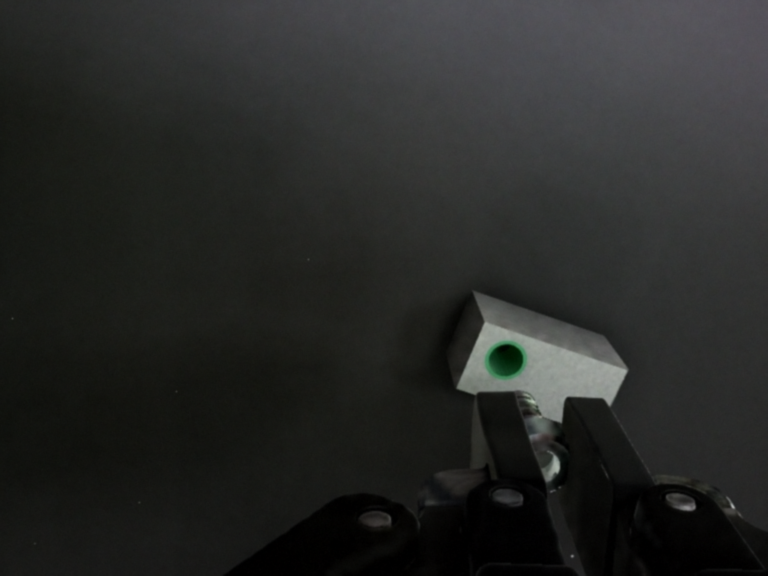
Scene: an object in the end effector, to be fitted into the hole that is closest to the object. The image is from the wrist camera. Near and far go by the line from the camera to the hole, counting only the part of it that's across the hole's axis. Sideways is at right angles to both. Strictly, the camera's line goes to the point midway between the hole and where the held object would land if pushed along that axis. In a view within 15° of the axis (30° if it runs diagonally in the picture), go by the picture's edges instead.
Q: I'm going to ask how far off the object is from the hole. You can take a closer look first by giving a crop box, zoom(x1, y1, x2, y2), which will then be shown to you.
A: zoom(350, 290, 590, 530)
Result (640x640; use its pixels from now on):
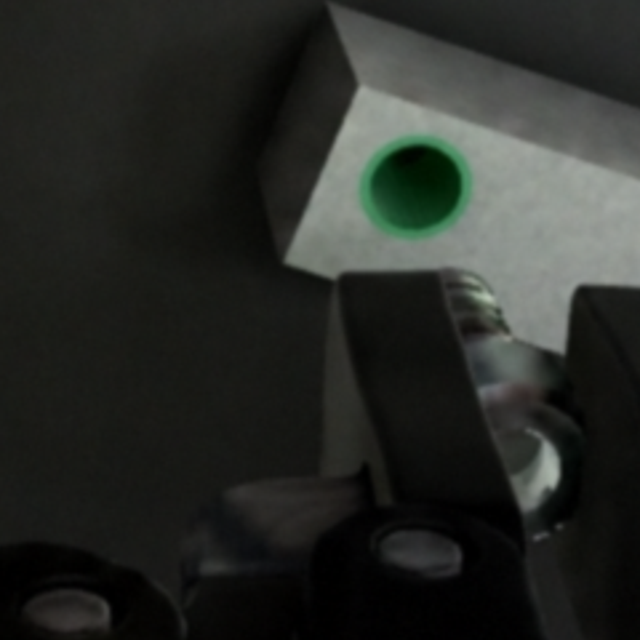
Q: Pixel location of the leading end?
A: [446, 313]
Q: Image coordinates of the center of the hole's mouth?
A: [415, 187]
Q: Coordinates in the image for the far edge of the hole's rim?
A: [431, 227]
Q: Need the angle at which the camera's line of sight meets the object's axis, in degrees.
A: 28.5°
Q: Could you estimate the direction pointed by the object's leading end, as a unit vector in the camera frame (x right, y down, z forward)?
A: [-0.04, -0.32, 0.95]
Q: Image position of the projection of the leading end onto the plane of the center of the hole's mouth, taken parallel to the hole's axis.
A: [386, 160]
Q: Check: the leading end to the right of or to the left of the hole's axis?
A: Left
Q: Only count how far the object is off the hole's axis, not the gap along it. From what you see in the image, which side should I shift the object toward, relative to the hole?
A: The right
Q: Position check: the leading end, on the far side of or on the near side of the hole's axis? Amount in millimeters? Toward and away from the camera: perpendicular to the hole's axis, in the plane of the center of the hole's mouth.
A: Near side, 3.6 mm
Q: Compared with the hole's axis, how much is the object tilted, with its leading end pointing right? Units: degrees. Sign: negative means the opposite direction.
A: -0.2
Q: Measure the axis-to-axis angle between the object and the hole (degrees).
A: 0.4°
